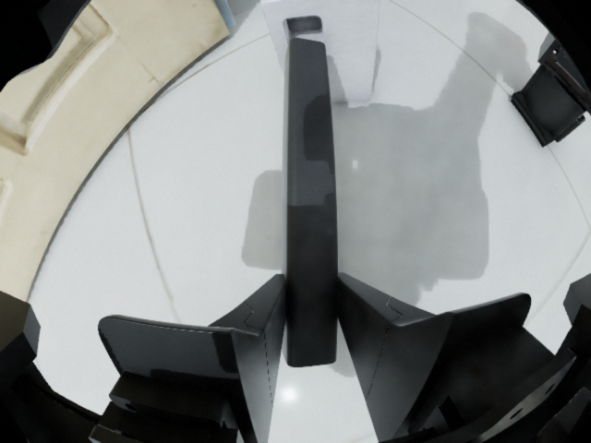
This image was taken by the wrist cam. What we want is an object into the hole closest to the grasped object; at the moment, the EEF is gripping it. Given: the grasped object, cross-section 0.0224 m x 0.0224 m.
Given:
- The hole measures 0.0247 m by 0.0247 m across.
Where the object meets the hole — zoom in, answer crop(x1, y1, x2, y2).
crop(190, 0, 380, 190)
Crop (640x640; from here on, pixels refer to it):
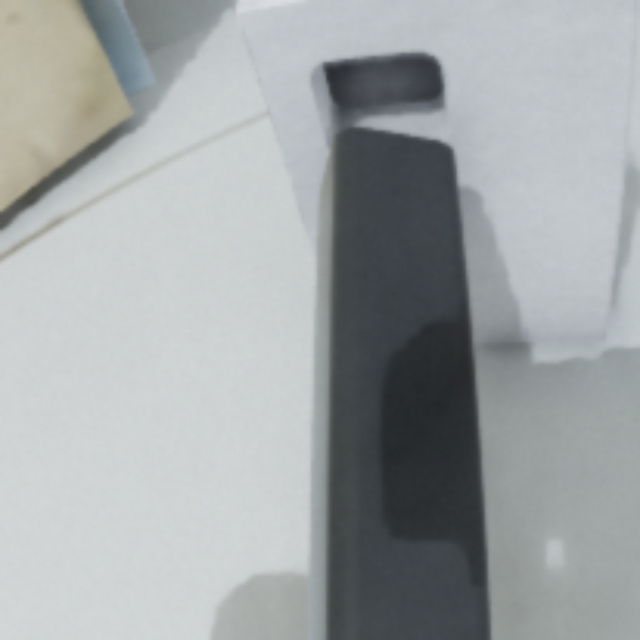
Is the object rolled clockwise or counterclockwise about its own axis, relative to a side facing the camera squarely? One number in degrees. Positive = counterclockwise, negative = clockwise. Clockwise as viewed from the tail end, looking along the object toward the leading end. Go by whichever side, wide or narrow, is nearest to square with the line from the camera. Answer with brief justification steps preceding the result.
Across its leading end, its midline runs from (325, 165) to (442, 184)
Square to the camera, that would run from (324, 176) to (445, 173)
So it's rolled about 15° clockwise
So: -15
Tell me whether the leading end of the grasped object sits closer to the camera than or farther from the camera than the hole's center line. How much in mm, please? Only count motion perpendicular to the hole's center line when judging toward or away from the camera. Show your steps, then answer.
Leading end at (384, 173), hole at (381, 106)
Gap along the axis ≈ 15.3 mm
Pushed straight in, it lands at (384, 131)
Its miss has a component of 25.0 px farther from the camera
Scale that way ≈ 3.89 px/mm
Offset = 25.0 / 3.89 = 6.4 mm
So: Farther, 6.4 mm
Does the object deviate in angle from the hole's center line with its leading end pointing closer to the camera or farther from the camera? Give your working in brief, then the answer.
Leading end at (384, 173)
50 mm back along its center line: (390, 380)
If it were straight, that would be at (385, 367)
The difference has a component of 14.0 px farther from the camera
At about 3.93 px/mm, that's 14.0 / 3.93 = 3.6 mm
Its tail end leans asin(3.6 / 50) = 4° that way, so its leading end points closer to the camera
So: Closer
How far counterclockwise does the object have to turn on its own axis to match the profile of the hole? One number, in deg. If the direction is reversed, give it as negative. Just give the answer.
+21
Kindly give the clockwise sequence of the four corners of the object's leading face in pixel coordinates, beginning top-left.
(336, 121), (460, 143), (426, 221), (315, 205)
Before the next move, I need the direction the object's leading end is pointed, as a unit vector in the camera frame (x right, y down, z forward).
[0.00, -0.99, 0.15]
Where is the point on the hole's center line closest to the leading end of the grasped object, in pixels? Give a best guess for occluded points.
(381, 147)
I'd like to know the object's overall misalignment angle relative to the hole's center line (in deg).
4 degrees
